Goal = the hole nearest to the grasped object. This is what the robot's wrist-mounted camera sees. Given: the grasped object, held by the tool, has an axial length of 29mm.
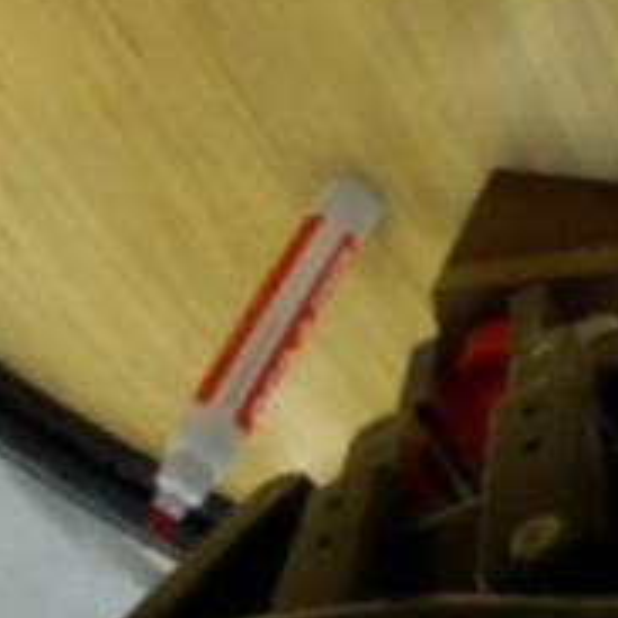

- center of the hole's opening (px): [504, 350]
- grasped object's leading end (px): [502, 352]
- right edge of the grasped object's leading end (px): [539, 357]
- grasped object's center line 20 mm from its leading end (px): [503, 391]
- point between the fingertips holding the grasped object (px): [499, 357]
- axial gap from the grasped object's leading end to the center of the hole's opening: 0.0012 m
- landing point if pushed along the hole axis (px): [502, 350]
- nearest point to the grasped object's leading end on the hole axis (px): [504, 352]
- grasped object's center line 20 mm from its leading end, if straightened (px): [496, 390]
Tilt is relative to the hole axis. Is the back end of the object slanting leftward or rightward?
It slants rightward.
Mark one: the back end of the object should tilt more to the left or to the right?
left
